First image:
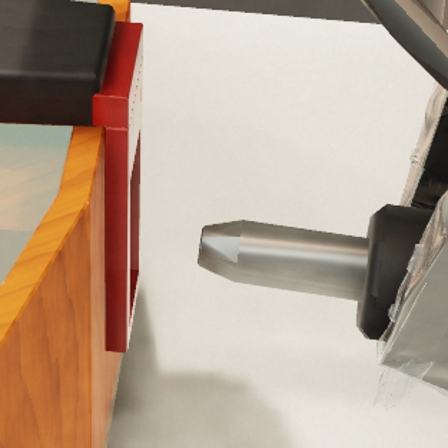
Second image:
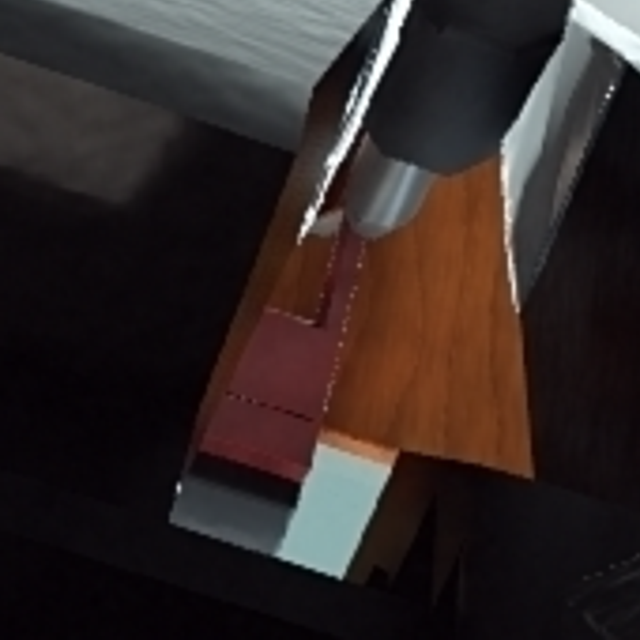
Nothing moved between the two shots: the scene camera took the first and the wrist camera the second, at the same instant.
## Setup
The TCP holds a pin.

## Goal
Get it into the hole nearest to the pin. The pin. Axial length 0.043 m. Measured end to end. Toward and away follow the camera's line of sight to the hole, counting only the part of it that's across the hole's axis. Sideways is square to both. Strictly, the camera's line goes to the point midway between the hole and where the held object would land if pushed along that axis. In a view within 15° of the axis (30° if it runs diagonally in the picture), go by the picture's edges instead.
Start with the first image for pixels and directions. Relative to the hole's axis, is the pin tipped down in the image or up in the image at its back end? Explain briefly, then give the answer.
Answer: Leading end at (199, 245)
20 mm back along its center line: (356, 268)
If it were straight, that would be at (357, 259)
The difference has a component of 9.7 px down in the image
At about 7.9 px/mm, that's 9.7 / 7.9 = 1.2 mm
Its back end leans asin(1.2 / 20) = 3° that way, so its leading end points up in the image
Final answer: down
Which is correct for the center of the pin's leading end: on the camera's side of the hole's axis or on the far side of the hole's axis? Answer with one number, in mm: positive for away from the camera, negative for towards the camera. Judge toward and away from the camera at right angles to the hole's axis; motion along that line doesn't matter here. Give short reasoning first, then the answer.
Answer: The first image: leading end at (199, 245), hole at (134, 226)
The second image: leading end at (369, 217), hole at (303, 212)
Let g be the gap along the axis, d the offset away from the first image's camera, and s the offset downward in the first image
s ≈ 1.7 mm
In the first image it looks 8.5 mm out along the axis: 1.0 g + 0.07 d = 8.5
In the second image it looks 7.0 mm across the axis (right is positive): -0.82 d + 0.57 s = 7.0
Solving: g = 9.0 mm, d = -7.4 mm
Final answer: -7.4
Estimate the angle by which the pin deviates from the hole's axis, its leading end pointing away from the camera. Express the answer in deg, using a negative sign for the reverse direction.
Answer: -1
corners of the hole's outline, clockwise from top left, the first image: (139, 130), (137, 269), (128, 321), (130, 180)
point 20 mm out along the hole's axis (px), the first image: (286, 239)
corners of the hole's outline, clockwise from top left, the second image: (287, 111), (366, 137), (320, 323), (232, 294)
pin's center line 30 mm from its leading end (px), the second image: (452, 53)
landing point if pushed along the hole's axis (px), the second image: (350, 256)
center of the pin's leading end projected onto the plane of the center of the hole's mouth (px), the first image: (128, 239)
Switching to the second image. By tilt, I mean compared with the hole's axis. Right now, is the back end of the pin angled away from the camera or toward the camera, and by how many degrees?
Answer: Away from the camera, 4 degrees
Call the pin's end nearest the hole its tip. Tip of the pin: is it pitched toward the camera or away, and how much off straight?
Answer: Toward, 4°
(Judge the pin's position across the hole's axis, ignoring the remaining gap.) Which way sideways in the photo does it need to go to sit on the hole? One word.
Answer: left
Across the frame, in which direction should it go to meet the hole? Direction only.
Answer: left
